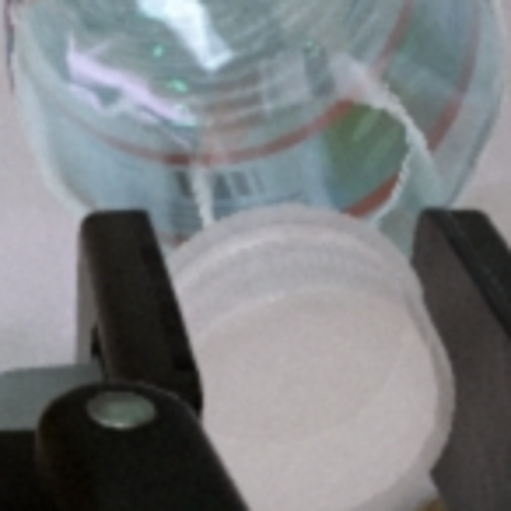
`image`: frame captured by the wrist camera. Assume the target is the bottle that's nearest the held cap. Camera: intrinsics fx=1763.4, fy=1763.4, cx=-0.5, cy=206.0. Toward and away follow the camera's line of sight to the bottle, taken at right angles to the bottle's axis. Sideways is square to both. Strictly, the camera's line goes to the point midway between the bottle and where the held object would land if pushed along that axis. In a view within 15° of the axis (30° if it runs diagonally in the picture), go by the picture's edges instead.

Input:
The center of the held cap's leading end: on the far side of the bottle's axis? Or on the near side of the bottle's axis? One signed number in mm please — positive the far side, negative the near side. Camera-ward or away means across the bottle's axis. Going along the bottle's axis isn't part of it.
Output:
+2.9

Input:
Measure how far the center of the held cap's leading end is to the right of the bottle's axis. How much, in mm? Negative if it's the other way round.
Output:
-9.0

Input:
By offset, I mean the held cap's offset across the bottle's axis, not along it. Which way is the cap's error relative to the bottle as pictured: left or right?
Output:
Left

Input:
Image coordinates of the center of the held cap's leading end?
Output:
(279, 337)

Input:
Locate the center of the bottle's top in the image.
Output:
(326, 211)

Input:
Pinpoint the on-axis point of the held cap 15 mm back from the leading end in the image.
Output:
(307, 420)

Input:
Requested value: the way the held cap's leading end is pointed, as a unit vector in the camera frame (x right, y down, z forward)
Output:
[-0.02, -0.42, 0.91]

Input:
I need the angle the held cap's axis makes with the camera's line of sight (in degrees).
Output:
30.7°

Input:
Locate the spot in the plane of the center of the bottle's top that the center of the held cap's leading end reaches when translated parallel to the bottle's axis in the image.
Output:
(254, 266)
